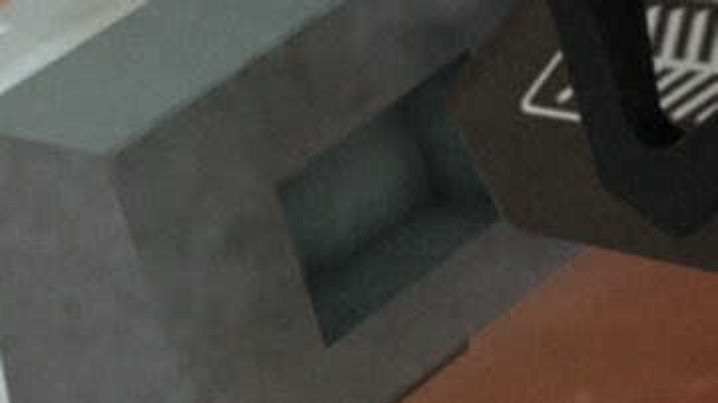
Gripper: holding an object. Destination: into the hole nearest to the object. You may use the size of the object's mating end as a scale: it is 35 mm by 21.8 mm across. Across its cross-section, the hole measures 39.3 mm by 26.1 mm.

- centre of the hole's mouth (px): (397, 197)
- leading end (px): (526, 85)
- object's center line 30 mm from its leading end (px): (697, 108)
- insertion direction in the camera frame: [-0.61, -0.19, 0.77]
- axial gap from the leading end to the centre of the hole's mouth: 1.8 mm
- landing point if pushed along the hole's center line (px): (516, 84)
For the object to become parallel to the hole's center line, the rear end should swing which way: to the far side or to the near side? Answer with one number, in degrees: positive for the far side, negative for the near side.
-1.1
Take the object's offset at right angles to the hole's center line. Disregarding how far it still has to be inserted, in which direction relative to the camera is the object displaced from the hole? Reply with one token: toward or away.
away
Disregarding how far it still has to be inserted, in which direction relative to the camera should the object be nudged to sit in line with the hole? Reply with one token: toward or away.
toward
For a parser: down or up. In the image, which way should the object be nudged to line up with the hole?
down
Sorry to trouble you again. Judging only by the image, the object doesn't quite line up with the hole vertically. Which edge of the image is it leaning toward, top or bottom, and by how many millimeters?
Top, 18.4 mm
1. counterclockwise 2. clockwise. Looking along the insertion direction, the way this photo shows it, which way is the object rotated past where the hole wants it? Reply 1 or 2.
1
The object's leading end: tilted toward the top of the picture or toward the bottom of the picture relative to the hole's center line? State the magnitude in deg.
down, 0.3°
